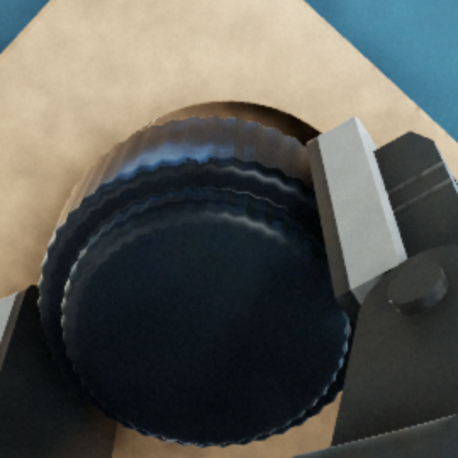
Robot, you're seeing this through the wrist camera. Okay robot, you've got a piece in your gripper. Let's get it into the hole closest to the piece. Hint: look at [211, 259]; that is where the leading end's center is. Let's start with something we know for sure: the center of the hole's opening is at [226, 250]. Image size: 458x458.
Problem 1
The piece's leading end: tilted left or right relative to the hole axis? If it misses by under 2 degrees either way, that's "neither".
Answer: neither
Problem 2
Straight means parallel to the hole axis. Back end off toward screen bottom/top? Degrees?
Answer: Toward screen bottom, 18°
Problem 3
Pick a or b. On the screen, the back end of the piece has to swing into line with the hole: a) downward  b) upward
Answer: b
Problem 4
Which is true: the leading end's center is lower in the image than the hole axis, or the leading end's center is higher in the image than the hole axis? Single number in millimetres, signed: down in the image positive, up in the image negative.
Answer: 0
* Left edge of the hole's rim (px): [77, 248]
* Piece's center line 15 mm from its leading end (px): [205, 316]
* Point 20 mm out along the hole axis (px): [222, 277]
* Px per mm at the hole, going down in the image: 6.9
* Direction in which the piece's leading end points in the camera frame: [0.09, -0.21, 0.97]
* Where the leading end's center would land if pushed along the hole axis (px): [214, 248]
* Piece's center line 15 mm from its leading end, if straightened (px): [206, 280]
